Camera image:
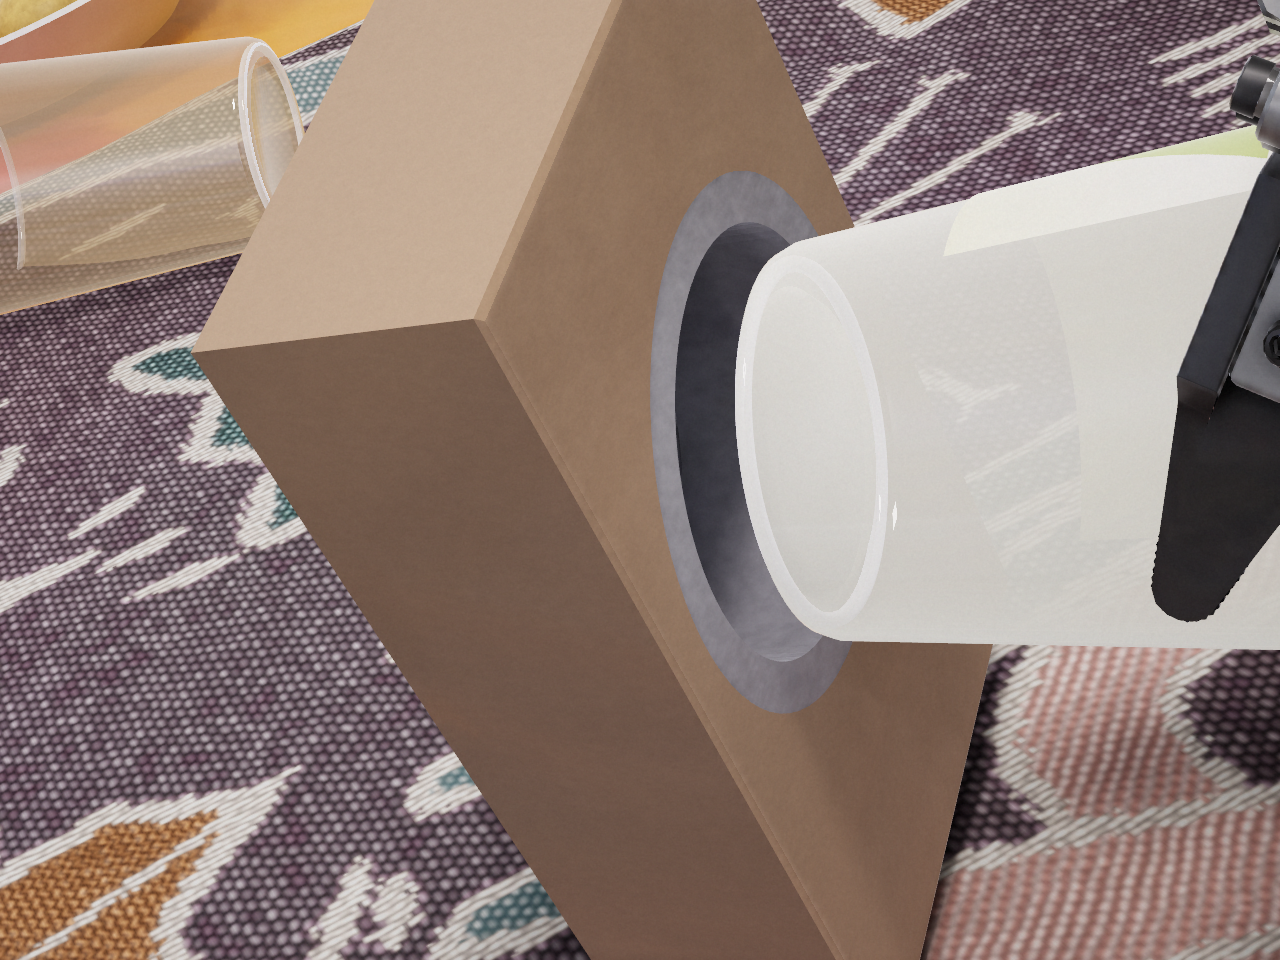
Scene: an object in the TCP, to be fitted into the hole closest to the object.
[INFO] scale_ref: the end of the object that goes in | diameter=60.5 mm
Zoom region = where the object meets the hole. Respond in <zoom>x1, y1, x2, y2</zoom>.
<zoom>500, 110, 1280, 890</zoom>
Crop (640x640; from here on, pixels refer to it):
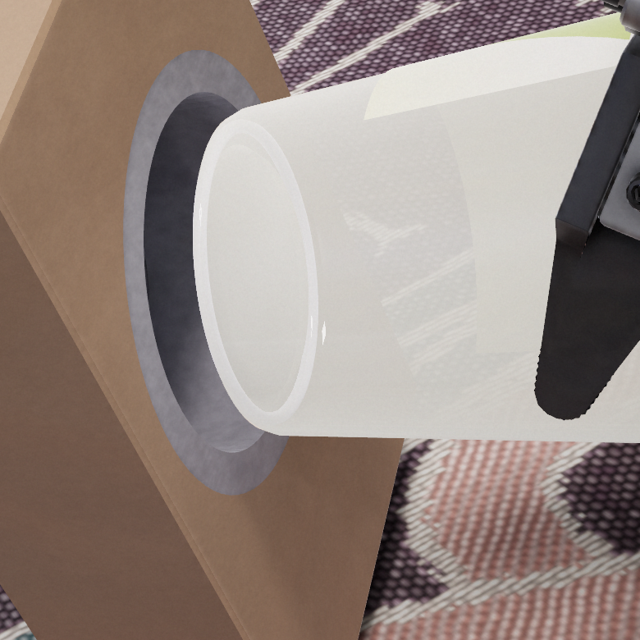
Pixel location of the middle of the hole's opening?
[223, 271]
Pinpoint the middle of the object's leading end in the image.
[248, 278]
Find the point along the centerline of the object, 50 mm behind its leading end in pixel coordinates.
[536, 241]
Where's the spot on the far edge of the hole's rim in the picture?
[290, 266]
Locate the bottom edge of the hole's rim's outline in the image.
[239, 451]
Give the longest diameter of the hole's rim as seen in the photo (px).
361 px
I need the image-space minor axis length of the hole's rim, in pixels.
145 px
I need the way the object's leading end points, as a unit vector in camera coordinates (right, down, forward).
[-0.90, 0.12, 0.41]
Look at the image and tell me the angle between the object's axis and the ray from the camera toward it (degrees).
69°
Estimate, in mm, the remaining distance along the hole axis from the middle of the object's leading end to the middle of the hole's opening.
3.3 mm
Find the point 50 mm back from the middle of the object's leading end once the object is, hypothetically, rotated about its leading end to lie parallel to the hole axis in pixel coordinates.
[534, 252]
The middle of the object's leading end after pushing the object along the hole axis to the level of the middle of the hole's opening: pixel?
[230, 280]
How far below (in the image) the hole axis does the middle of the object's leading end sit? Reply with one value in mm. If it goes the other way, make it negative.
+1.5
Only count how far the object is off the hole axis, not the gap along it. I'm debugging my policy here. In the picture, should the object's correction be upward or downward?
Upward
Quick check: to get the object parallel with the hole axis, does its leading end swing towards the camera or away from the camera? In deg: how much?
away, 2°
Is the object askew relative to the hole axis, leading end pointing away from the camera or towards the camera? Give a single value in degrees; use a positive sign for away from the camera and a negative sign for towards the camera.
-2
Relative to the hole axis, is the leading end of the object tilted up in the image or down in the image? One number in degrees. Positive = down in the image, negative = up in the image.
+2
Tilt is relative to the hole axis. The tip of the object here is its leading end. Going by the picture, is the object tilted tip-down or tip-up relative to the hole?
tip-down
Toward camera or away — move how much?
2.6 mm toward the camera.
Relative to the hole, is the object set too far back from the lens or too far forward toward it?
Too far back from the lens, 2.6 mm.
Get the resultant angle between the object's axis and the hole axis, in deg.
3°
